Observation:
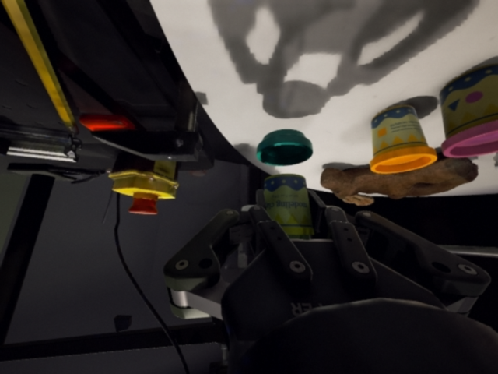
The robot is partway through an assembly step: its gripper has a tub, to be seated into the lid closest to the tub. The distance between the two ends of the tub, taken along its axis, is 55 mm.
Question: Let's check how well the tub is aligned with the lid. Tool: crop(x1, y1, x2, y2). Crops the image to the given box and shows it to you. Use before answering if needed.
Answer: crop(190, 80, 350, 240)
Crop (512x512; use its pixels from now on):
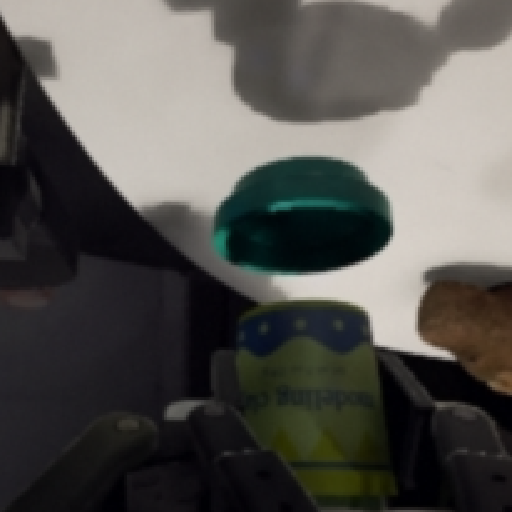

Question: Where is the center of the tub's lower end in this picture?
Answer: [302, 318]

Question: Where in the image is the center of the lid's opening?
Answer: [300, 243]

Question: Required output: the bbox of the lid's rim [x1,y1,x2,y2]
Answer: [225, 208, 378, 271]

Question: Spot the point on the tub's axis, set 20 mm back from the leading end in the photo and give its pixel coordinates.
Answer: [305, 386]

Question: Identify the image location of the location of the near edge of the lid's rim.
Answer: [299, 208]

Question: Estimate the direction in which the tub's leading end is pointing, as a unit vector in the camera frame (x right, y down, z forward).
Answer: [0.01, -0.97, 0.25]

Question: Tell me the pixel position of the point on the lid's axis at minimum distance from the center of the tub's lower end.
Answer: [302, 312]

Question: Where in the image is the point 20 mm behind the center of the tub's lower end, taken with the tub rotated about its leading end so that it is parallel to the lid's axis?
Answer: [304, 386]

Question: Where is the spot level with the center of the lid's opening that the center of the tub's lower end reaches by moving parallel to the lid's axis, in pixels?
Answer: [300, 251]

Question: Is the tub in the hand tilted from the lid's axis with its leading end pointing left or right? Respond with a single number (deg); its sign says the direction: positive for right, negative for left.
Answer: -1

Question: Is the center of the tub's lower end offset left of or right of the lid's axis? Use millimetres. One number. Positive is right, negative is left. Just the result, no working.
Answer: 0

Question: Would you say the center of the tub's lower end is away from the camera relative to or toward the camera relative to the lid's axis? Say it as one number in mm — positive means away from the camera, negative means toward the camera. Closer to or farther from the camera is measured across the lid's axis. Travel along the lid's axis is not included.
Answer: 6

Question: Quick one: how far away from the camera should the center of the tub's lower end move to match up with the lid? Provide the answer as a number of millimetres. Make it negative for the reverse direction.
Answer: -6
